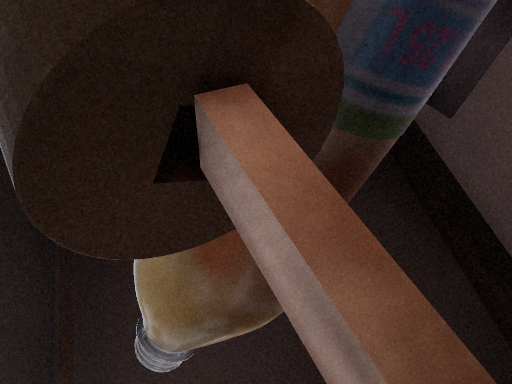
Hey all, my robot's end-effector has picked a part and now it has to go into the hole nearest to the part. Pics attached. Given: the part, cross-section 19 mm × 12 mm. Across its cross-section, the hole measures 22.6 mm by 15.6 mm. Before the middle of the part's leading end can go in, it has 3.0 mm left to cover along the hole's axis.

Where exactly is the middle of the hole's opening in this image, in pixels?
(196, 145)
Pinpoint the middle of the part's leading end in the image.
(223, 126)
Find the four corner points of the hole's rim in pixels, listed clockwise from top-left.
(179, 105), (241, 105), (210, 179), (152, 183)
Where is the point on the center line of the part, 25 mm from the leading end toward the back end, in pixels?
(268, 192)
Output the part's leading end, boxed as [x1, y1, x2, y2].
[193, 83, 249, 167]
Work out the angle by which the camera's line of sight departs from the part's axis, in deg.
38
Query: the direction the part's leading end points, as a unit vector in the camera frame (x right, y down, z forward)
[-0.39, -0.58, 0.71]
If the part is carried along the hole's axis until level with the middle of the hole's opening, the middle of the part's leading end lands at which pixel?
(217, 118)
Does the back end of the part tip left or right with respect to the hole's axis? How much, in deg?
0 deg
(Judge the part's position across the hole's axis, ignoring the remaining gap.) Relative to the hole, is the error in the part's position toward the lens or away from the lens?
Toward the lens
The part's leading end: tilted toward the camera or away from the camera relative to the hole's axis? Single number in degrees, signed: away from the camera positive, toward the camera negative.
11
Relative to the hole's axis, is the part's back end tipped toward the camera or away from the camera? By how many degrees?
11 deg toward
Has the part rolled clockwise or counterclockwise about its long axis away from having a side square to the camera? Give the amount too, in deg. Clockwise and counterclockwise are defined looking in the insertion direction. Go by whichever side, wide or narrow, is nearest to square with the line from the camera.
26 deg clockwise
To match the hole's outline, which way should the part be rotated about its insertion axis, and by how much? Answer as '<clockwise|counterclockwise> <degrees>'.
clockwise 19
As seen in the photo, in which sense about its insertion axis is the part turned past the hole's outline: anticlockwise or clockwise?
anticlockwise
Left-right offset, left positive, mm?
-7.3 mm
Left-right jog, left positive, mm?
7.3 mm
